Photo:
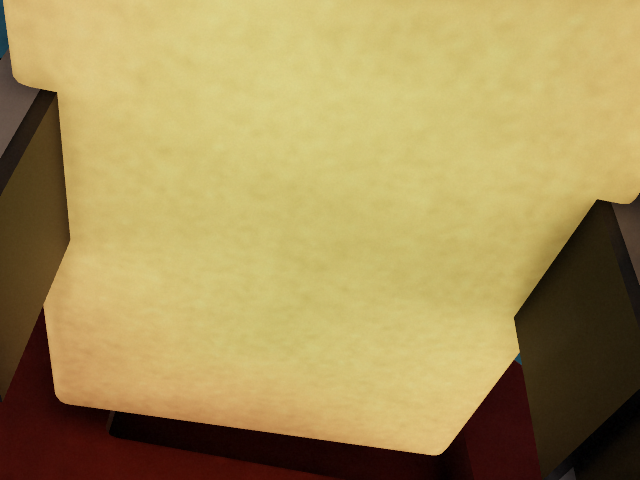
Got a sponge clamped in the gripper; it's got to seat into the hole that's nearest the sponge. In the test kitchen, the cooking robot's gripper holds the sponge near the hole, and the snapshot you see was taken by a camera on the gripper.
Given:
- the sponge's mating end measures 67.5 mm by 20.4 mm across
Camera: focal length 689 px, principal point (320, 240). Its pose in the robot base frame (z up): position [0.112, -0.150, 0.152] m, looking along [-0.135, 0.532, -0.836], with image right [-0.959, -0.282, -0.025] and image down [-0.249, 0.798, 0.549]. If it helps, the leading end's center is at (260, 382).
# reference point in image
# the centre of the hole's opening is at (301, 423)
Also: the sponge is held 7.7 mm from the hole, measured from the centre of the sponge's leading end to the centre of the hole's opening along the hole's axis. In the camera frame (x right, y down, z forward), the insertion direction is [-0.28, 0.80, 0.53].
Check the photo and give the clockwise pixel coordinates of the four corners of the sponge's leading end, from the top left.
(88, 309), (435, 363), (442, 460), (54, 406)
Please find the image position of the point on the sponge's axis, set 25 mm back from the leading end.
(280, 300)
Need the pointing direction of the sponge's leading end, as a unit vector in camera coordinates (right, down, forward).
[-0.19, 0.66, 0.73]
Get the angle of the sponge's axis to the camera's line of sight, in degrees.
30.9
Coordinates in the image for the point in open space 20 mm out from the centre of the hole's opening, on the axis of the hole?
(332, 347)
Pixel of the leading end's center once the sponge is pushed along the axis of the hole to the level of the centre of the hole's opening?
(250, 411)
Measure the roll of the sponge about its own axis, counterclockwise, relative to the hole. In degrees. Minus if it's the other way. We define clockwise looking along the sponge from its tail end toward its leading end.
-0.3
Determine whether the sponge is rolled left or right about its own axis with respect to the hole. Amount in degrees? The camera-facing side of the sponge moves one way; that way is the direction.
0.3° left
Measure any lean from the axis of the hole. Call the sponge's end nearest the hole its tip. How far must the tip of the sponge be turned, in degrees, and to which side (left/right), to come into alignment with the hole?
2.1 degrees, left
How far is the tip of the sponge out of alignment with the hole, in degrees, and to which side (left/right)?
2.1 degrees, right
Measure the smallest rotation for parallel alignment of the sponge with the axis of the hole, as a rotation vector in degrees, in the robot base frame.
[14, 0, -5]
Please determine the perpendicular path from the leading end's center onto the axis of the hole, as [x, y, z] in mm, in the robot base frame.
[-9.7, 0.0, 0.4]
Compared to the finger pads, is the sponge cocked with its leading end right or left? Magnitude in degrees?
1.0° right
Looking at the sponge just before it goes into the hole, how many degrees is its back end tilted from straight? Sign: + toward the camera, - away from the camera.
+14.6°
